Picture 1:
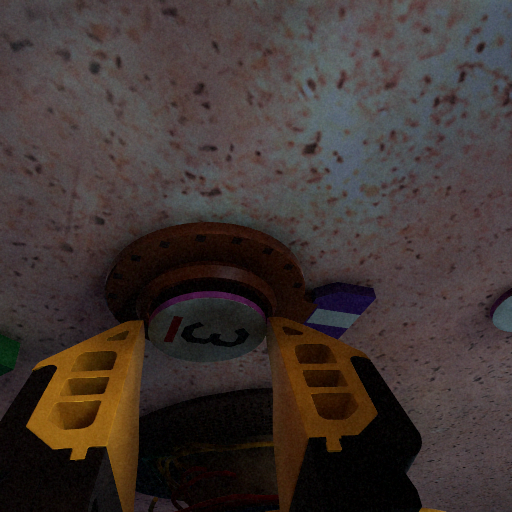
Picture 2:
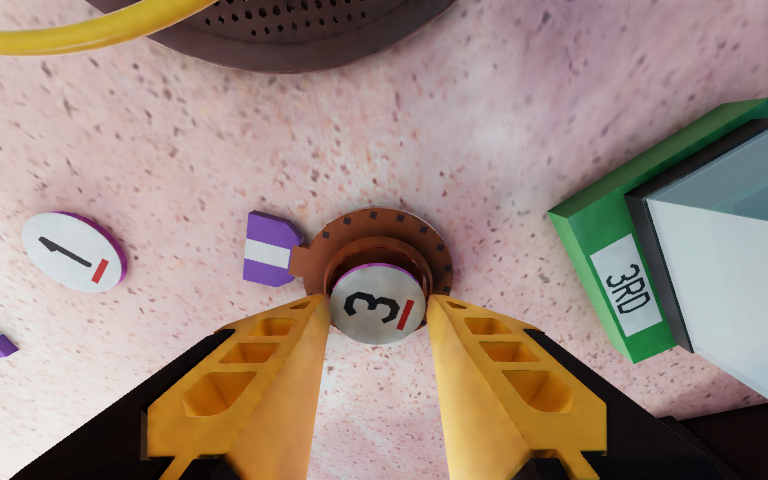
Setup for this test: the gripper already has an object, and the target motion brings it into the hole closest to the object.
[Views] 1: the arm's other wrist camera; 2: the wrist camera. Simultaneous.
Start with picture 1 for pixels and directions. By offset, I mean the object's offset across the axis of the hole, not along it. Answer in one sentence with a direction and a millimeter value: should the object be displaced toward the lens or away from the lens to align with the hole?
It should be displaced 2.8 mm away from the lens.
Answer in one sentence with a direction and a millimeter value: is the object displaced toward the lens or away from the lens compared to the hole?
It is displaced 2.8 mm toward the lens.
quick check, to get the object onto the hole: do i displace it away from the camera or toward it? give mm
away from the camera, 2.8 mm
